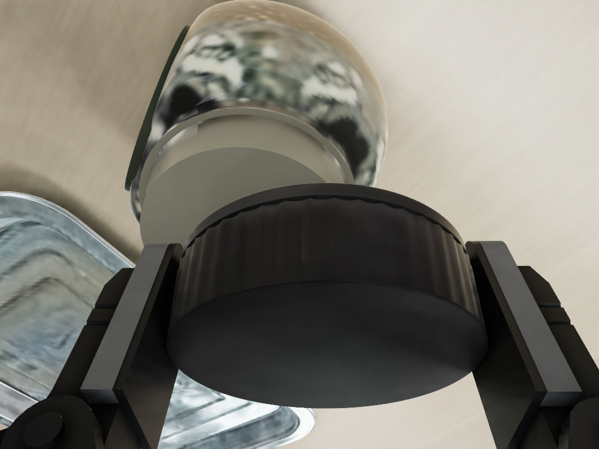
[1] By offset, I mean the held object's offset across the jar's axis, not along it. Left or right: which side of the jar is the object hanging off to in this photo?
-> right
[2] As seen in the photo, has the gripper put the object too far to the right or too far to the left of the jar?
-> It has put it too far to the right.
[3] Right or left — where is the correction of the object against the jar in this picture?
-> Left
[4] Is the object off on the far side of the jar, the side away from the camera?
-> No
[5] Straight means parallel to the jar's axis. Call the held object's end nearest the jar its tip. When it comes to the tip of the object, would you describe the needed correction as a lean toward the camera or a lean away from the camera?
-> Away
